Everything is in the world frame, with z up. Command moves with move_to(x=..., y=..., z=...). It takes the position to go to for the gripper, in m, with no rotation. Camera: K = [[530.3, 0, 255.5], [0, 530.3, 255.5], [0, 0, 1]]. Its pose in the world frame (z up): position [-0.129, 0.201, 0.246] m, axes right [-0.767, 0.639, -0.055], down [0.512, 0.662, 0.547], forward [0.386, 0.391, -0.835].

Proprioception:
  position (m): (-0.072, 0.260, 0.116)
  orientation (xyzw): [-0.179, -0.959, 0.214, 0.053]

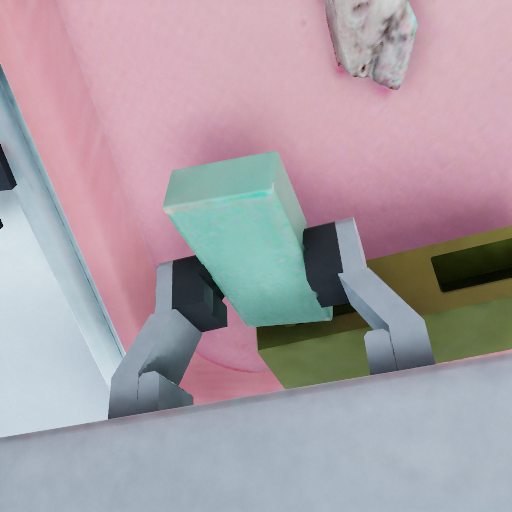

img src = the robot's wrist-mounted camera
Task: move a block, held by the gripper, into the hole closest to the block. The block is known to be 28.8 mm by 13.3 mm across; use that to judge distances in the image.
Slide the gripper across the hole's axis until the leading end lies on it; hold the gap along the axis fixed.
move_to(x=-0.083, y=0.263, z=0.112)
